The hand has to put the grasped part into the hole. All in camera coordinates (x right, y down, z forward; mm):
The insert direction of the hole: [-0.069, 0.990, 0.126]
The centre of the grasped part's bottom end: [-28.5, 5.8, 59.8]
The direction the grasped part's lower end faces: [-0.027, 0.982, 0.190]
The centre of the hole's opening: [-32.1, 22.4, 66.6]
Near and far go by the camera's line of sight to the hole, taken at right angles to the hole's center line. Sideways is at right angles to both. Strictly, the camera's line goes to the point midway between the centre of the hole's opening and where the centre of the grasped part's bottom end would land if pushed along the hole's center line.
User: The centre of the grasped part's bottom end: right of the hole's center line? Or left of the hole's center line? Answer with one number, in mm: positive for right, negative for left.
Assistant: 0

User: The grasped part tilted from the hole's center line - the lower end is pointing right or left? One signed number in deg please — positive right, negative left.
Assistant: 4

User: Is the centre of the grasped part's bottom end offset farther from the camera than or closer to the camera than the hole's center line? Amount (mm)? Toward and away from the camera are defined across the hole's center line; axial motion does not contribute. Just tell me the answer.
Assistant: 5 mm closer

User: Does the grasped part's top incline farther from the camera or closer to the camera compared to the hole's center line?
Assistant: Closer
